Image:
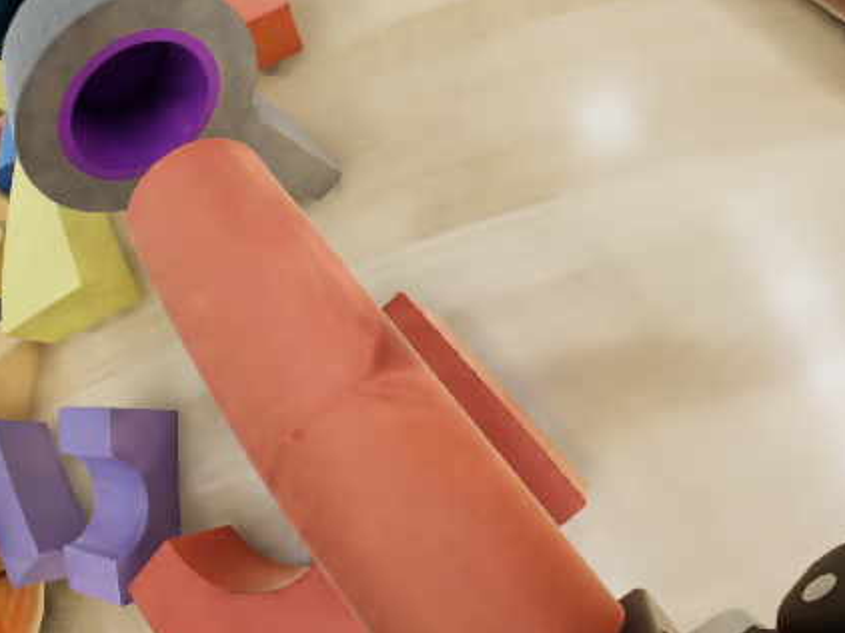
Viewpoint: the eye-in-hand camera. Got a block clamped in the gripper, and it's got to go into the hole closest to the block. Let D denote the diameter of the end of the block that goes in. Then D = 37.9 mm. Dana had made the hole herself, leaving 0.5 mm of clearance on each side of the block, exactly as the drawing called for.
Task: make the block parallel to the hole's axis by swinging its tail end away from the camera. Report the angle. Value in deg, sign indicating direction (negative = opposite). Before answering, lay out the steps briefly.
If it were straight, the block would be seen about 46° from end-on
It's seen about 43° from end-on
Its tail end leans 46 - 43 = 3° toward the camera, so its leading end points away from the camera
Answer: 3
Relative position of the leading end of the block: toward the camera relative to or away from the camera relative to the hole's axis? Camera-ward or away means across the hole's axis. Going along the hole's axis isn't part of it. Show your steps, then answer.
Leading end at (196, 202), hole at (141, 108)
Gap along the axis ≈ 27.6 mm
Pushed straight in, it lands at (161, 145)
Its miss has a component of 42.2 px away from the camera
Scale that way ≈ 2.78 px/mm
Offset = 42.2 / 2.78 = 15.2 mm
Answer: Away
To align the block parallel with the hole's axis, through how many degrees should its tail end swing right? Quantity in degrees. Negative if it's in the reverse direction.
0
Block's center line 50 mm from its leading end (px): (288, 345)
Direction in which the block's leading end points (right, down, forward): [-0.61, -0.76, 0.21]
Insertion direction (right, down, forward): [-0.62, -0.77, 0.16]
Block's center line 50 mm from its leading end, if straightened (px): (292, 348)
